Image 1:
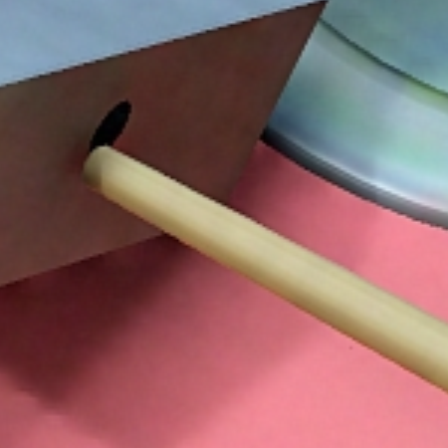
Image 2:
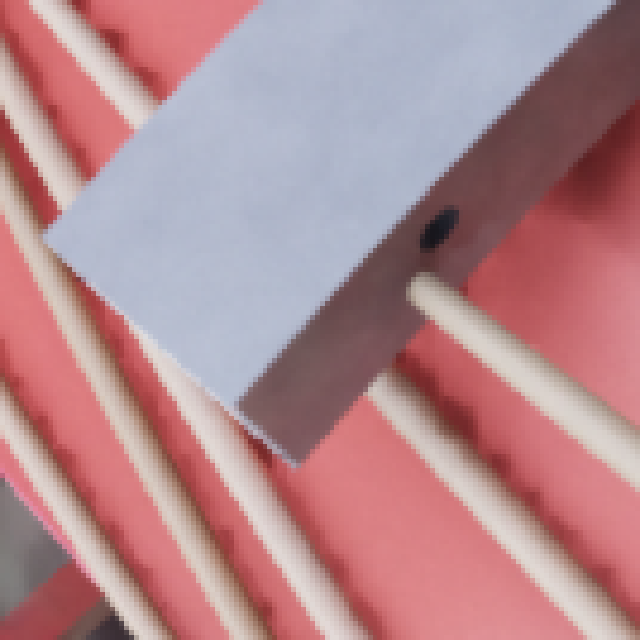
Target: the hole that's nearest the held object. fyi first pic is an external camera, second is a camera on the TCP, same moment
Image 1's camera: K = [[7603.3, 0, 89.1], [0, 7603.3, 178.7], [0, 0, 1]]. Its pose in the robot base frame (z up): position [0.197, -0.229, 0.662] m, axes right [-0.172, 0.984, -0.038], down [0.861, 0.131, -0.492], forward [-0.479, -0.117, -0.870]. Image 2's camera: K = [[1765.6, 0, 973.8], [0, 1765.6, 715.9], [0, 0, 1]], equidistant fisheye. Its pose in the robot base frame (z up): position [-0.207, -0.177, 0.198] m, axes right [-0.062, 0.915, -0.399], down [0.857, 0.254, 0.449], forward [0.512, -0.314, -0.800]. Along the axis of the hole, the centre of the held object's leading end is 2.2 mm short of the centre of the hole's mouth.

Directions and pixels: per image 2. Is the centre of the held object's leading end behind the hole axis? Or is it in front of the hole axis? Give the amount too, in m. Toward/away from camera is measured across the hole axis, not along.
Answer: behind, 0.0002 m
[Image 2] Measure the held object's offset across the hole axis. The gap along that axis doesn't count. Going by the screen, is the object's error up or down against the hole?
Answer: The error is down on the screen.
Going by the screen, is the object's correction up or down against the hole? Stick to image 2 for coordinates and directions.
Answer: The correction is up on the screen.
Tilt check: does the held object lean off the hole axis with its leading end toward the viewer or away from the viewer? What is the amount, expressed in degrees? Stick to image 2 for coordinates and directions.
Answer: away, 5 deg
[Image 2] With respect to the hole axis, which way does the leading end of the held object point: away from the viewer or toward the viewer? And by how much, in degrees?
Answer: away, 5 deg
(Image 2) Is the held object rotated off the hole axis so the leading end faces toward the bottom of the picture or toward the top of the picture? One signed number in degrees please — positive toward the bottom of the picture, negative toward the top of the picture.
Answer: 1
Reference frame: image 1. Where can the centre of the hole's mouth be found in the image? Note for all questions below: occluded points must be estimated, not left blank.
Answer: (109, 129)
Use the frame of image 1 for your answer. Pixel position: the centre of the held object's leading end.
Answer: (91, 162)
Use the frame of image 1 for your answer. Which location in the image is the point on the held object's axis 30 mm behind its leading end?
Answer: (358, 308)
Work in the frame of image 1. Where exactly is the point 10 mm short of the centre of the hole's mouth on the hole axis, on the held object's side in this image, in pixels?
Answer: (193, 184)
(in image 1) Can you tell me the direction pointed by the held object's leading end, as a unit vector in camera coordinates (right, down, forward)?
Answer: [-0.82, -0.45, 0.36]
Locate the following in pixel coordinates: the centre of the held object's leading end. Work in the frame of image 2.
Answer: (417, 284)
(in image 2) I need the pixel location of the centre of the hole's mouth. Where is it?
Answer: (439, 229)
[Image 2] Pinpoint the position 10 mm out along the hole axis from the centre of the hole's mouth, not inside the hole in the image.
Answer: (498, 276)
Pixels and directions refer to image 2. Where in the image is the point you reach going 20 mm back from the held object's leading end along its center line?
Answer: (534, 376)
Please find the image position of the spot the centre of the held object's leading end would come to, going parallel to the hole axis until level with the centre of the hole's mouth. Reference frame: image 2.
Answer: (404, 273)
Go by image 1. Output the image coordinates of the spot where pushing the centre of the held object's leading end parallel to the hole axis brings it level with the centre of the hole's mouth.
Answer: (72, 150)
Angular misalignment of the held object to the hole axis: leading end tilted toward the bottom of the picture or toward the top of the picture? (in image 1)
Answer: down
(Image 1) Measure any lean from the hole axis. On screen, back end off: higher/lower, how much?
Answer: Higher, 5°
